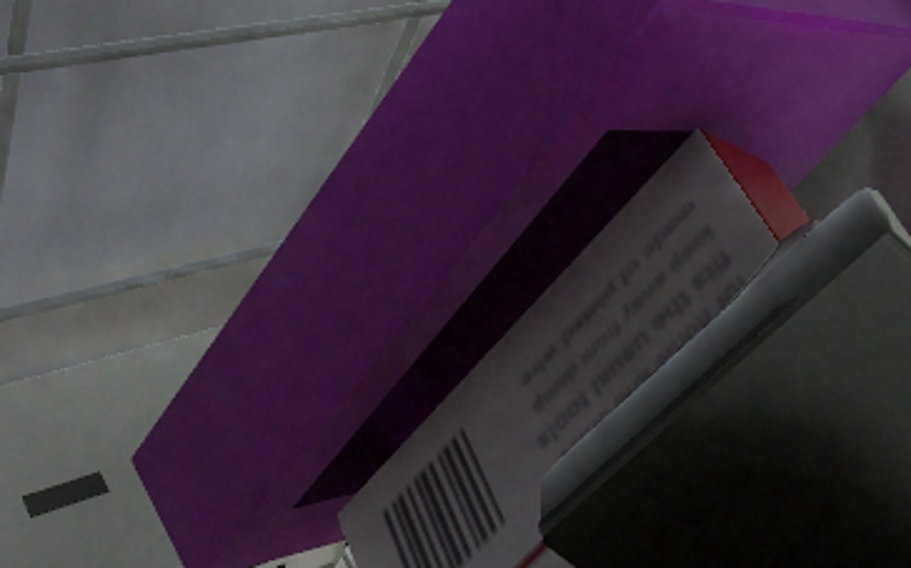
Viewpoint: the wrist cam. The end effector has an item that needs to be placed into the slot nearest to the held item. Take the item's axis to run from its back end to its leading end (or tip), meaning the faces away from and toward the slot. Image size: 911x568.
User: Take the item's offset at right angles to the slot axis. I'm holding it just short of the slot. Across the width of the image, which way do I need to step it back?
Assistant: To the left.

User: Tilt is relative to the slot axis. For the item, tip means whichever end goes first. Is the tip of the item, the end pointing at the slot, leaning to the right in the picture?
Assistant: Yes

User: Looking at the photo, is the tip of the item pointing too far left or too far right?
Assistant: It's pointing too far right.

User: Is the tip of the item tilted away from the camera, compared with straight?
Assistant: Yes

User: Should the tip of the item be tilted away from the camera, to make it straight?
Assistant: No

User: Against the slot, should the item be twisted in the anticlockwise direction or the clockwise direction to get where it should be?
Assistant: anticlockwise

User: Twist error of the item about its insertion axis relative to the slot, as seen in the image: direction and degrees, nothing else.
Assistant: clockwise 10°

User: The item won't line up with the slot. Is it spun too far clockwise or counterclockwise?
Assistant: It's spun 10° too far clockwise.
